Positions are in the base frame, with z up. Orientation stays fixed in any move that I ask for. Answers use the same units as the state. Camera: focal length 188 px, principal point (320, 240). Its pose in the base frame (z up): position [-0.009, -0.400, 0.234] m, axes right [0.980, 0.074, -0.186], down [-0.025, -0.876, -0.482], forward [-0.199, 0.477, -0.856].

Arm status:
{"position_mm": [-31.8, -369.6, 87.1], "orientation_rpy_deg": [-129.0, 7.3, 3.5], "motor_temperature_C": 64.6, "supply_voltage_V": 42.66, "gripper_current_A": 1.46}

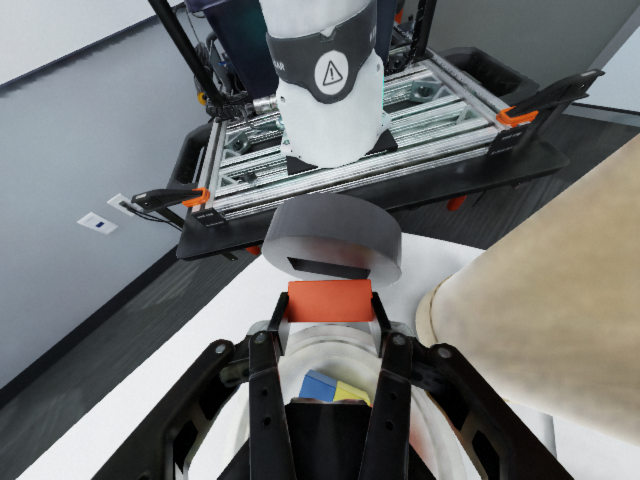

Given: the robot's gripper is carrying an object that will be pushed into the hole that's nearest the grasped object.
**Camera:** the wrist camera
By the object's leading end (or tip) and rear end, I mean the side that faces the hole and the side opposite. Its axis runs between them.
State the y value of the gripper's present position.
-369.6 mm

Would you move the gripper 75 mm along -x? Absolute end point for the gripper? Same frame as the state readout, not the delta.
[-106.8, -369.6, 87.1]
